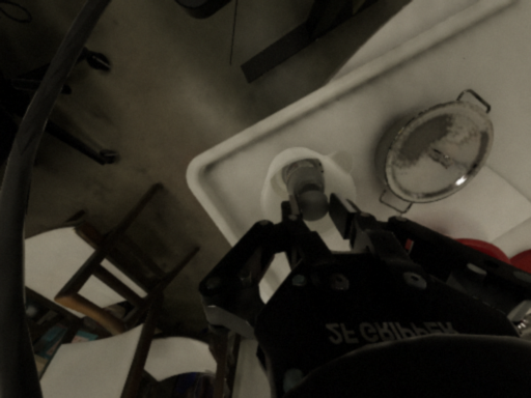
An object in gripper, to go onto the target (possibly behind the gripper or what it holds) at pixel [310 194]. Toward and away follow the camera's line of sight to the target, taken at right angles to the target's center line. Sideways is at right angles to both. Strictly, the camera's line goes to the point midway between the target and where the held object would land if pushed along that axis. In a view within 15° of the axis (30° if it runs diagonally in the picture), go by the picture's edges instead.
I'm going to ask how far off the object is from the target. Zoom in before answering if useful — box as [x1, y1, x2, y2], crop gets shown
[250, 140, 360, 250]
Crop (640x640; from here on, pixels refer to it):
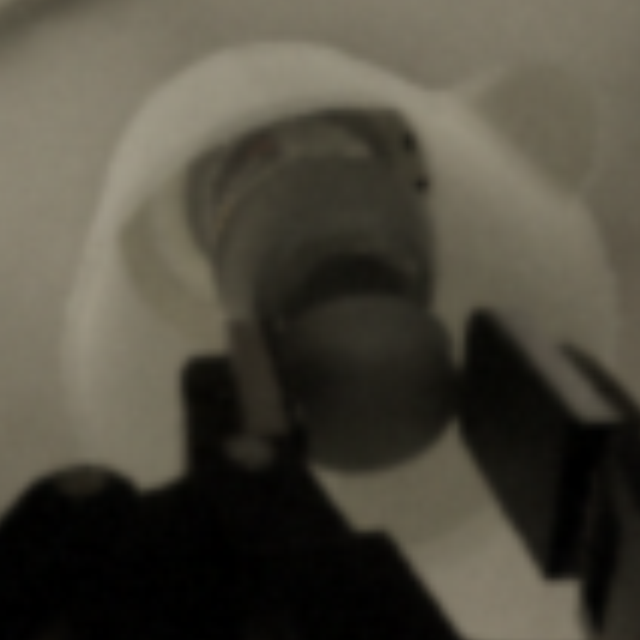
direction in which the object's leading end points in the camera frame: [0.00, -0.63, 0.78]
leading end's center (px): (355, 372)
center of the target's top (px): (352, 315)
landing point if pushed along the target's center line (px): (344, 347)
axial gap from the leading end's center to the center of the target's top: 9.2 mm
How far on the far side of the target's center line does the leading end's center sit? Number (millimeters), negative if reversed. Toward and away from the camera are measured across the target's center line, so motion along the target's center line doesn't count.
4.6
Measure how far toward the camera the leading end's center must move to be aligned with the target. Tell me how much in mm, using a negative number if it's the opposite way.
4.6
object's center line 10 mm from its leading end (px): (368, 416)
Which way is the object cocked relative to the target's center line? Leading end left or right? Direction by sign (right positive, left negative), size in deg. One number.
6
